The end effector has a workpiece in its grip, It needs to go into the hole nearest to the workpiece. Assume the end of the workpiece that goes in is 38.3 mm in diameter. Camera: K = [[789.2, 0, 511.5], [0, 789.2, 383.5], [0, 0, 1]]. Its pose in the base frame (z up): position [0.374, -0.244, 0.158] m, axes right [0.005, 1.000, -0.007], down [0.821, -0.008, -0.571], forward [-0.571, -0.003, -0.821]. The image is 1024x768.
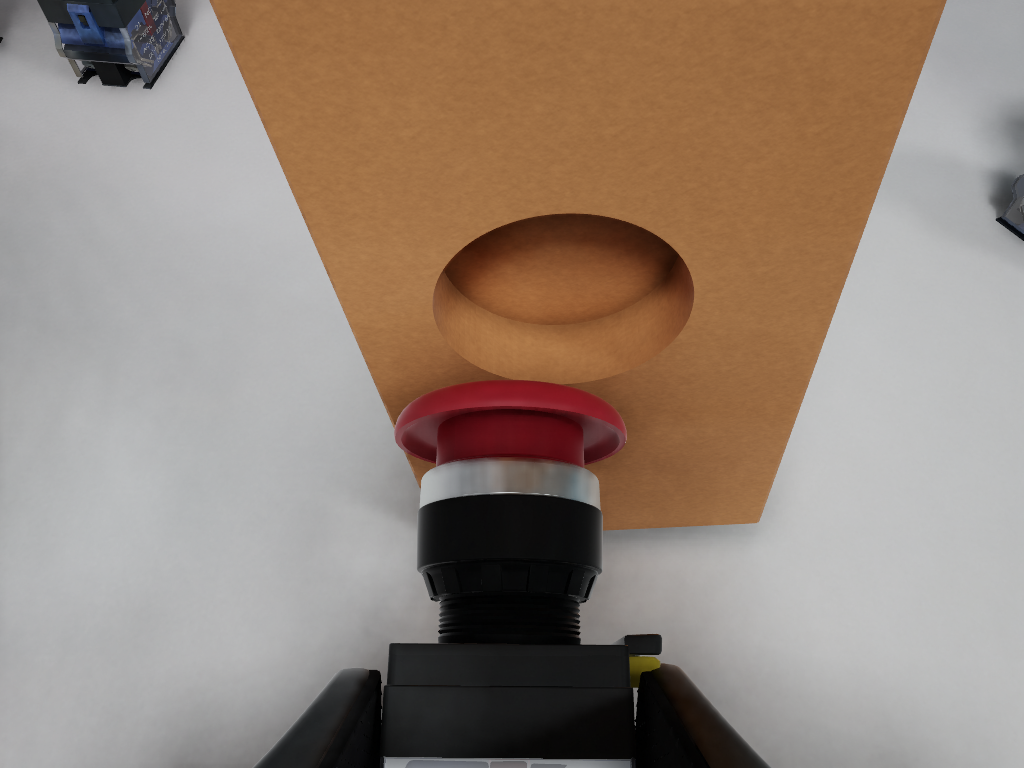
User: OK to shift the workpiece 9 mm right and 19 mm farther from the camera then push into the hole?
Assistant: No. That move goes the wrong way. Swing the workpiece's back end 14° closer to the camera, pivoting on its leading end. Shift the workpiece 9 mm right and 19 mm closer to the camera. Then guide it straight in.

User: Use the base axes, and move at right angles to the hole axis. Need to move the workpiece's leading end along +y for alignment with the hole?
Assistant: Yes

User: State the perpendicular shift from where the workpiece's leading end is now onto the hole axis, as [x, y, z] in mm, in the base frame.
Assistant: [0.0, 8.1, 19.2]

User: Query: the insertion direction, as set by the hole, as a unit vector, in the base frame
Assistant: [-1.00, 0.00, 0.00]

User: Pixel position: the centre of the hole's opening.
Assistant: [562, 310]

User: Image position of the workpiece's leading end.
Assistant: [510, 409]

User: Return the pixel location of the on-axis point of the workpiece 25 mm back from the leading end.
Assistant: [509, 560]

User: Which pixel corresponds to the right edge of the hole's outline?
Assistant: [692, 306]

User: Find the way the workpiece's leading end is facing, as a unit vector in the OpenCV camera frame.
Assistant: [0.01, -0.94, 0.35]

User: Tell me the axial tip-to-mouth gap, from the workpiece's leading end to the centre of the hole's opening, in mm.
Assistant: 5

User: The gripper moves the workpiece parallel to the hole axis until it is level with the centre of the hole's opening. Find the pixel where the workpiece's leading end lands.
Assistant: [510, 382]

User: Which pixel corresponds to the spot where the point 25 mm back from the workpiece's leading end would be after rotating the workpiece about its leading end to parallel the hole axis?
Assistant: [511, 549]
